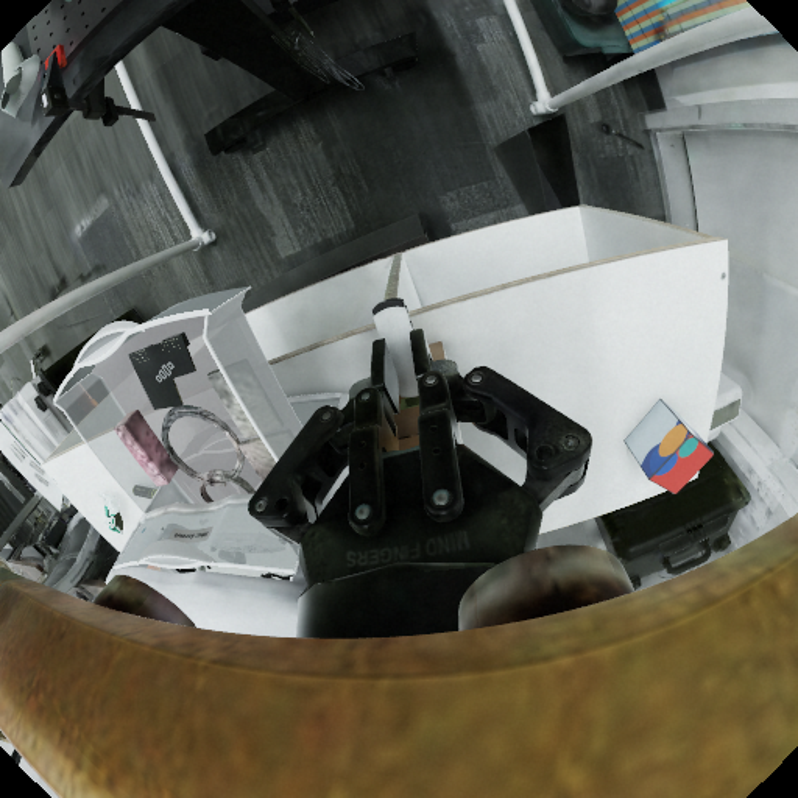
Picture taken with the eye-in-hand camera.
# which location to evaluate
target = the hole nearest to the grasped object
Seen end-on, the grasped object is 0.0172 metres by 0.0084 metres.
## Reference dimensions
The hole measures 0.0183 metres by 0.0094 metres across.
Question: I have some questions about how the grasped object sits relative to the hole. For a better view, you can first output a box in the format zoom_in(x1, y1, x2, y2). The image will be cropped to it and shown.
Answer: zoom_in(340, 260, 510, 430)
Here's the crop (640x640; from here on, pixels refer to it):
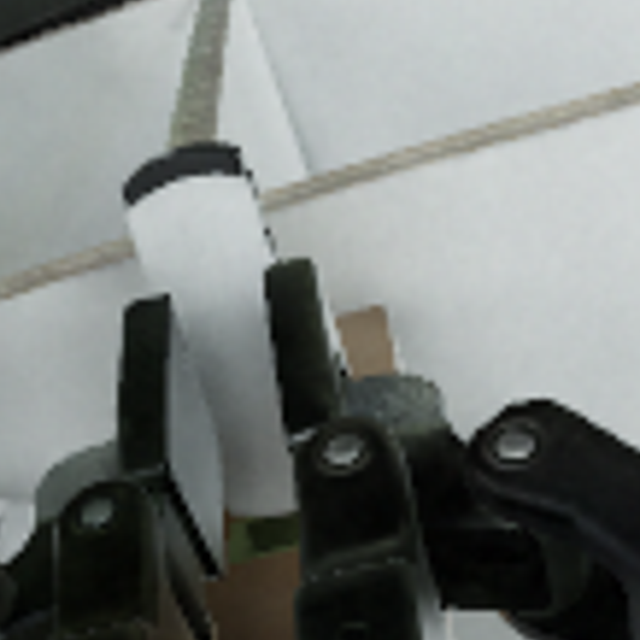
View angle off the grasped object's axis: 66.0°
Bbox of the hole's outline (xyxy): [243, 494, 362, 557]
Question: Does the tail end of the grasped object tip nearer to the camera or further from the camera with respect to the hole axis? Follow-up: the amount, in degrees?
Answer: Further, 6.9°
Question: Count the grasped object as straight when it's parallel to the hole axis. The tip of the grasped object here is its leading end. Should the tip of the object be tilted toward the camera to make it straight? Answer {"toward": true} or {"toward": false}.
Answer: {"toward": false}
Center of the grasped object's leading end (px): (293, 510)
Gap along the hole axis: 4 mm
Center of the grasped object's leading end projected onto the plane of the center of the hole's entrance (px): (301, 532)
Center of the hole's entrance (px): (301, 525)
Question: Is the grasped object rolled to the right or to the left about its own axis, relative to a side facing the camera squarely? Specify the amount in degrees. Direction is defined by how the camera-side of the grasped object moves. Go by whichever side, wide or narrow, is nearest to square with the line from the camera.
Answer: Left, 8.2°
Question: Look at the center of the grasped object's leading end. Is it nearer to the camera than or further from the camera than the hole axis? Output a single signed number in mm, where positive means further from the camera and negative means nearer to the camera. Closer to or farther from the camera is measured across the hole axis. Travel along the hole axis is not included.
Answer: -2
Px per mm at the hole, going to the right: 6.6
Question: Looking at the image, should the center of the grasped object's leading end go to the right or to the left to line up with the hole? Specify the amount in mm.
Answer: 0 mm
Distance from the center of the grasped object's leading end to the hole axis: 2 mm
